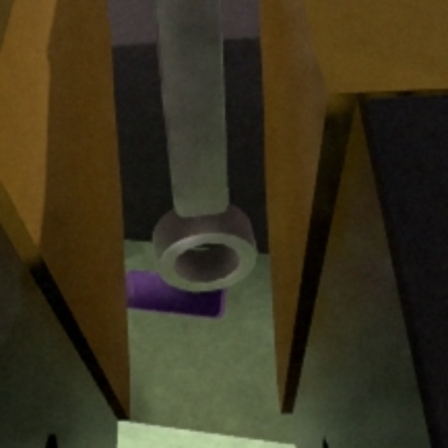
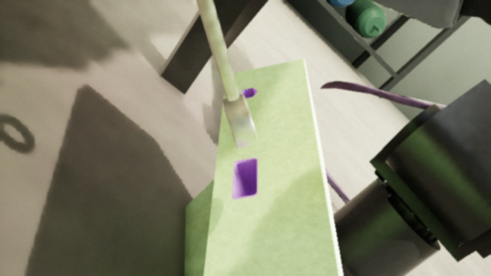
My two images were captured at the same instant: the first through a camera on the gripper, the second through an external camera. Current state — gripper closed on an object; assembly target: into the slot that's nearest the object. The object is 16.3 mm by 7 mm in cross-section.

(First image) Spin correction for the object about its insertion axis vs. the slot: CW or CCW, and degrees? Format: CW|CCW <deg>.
CW 14

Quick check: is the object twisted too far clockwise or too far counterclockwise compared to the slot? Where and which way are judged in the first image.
counterclockwise

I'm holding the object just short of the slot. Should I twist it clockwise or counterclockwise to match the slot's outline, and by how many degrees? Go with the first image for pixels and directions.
Clockwise, 14 degrees.

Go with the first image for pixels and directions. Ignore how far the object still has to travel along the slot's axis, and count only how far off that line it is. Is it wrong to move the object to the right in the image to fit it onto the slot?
Yes

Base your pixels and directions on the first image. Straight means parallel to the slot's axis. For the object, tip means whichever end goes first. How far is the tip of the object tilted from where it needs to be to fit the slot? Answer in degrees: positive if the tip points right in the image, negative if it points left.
+2°

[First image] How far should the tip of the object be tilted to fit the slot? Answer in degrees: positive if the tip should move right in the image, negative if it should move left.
-2°

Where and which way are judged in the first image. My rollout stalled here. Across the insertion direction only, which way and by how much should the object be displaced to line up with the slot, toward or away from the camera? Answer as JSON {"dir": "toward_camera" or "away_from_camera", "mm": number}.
{"dir": "away_from_camera", "mm": 3.5}

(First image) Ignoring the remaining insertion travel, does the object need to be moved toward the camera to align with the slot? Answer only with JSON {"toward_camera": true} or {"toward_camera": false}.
{"toward_camera": false}
